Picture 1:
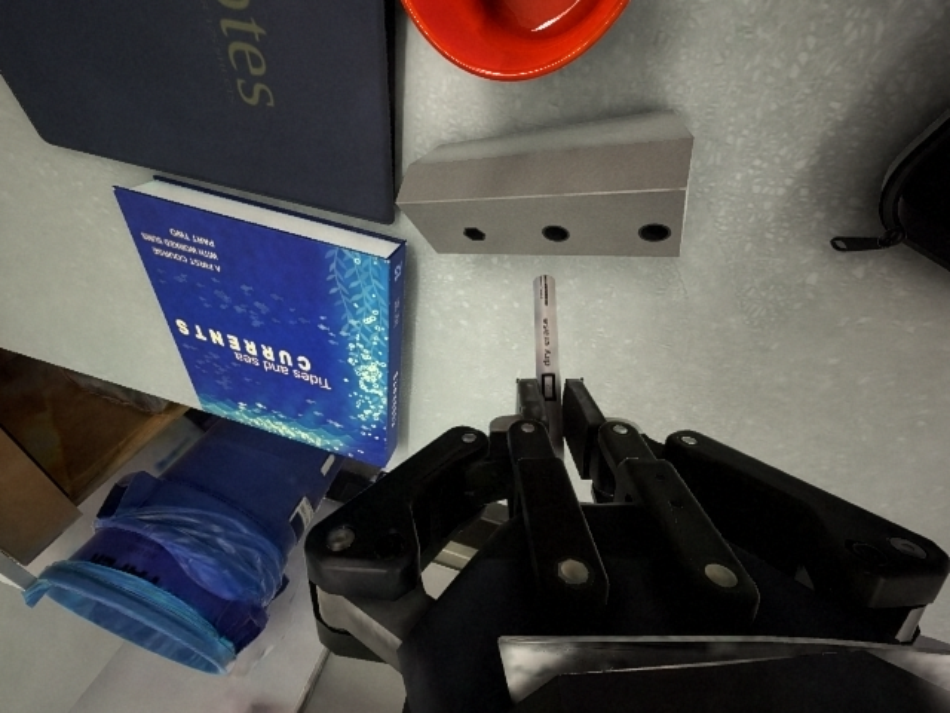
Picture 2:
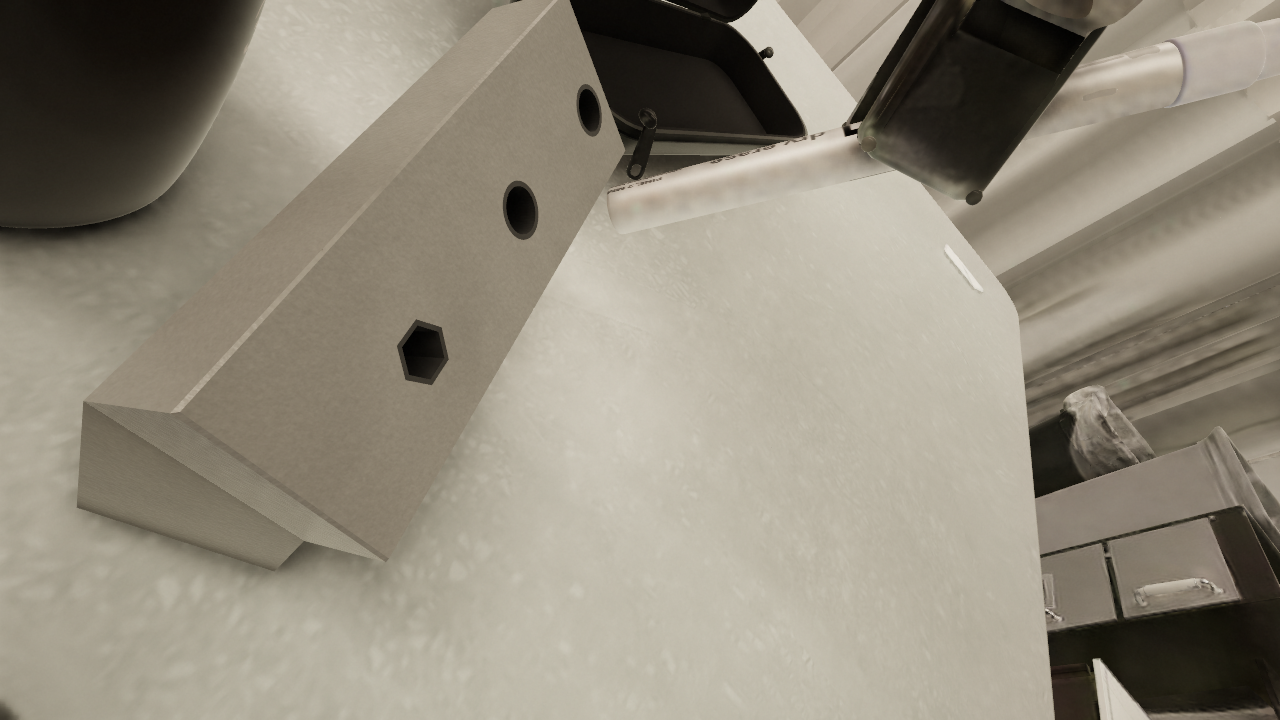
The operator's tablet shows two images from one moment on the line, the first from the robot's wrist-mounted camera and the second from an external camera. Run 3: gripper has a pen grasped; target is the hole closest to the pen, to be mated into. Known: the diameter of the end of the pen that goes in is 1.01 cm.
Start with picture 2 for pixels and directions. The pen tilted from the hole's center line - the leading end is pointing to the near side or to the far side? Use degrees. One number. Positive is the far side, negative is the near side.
-12
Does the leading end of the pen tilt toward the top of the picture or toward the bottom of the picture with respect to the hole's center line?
Down
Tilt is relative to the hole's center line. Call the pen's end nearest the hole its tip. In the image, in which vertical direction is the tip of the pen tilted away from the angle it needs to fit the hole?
Down
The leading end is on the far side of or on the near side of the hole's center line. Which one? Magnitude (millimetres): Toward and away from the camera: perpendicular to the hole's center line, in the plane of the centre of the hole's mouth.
0 mm
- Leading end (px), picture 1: [544, 280]
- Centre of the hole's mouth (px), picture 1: [555, 233]
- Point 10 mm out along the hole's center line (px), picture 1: [551, 252]
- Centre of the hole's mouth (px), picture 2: [521, 210]
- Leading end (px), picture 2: [614, 211]
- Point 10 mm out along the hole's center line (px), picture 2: [557, 207]
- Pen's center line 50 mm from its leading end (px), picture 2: [859, 150]
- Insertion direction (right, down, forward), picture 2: [-0.90, -0.04, 0.44]
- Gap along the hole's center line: 24 mm
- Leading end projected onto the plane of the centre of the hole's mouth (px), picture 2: [522, 218]
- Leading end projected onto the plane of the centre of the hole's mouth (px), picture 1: [554, 235]
